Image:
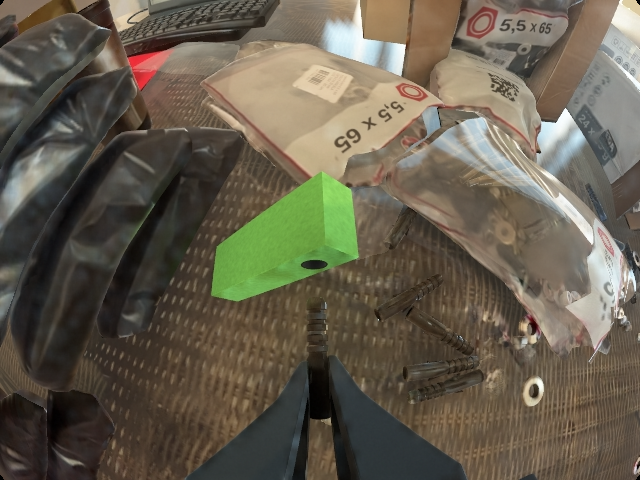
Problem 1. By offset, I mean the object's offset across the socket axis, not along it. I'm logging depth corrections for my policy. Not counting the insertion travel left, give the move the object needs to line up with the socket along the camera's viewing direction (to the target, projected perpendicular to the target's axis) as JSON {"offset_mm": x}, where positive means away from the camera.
{"offset_mm": -8.9}

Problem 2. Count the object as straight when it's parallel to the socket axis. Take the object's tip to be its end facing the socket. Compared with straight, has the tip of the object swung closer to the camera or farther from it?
closer
